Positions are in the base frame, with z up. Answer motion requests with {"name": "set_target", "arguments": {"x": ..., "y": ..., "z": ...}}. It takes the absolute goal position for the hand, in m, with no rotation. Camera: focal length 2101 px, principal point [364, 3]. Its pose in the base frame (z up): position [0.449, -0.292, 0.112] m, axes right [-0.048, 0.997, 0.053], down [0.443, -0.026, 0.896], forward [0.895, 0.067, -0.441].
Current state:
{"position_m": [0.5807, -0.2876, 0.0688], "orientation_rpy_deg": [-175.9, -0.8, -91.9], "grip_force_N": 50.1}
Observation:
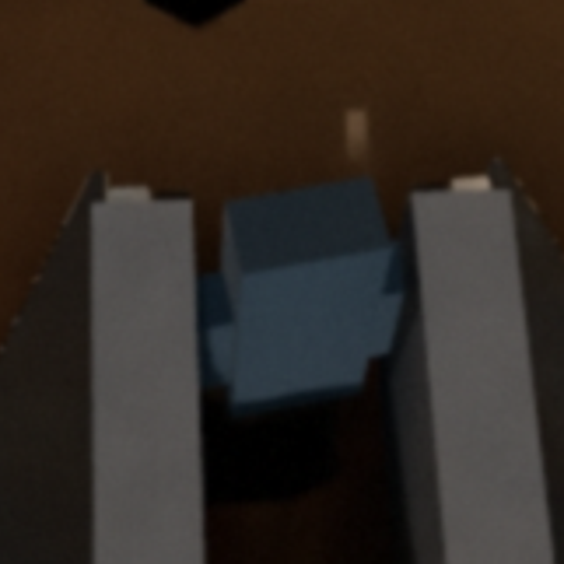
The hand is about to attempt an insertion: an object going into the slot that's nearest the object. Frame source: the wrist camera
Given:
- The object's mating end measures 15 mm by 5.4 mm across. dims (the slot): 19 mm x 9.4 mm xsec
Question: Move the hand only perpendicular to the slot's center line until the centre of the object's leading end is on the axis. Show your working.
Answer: Now at [0.5807, -0.2876, 0.0688]
Move by [-0.0001, -0.0058, 0.0023]
x: 0.5807 - 0.0001 = 0.5806
y: -0.2876 - 0.0058 = -0.2934
z: 0.0688 + 0.0023 = 0.0711
So: {"name": "set_target", "arguments": {"x": 0.5806, "y": -0.2934, "z": 0.0711}}
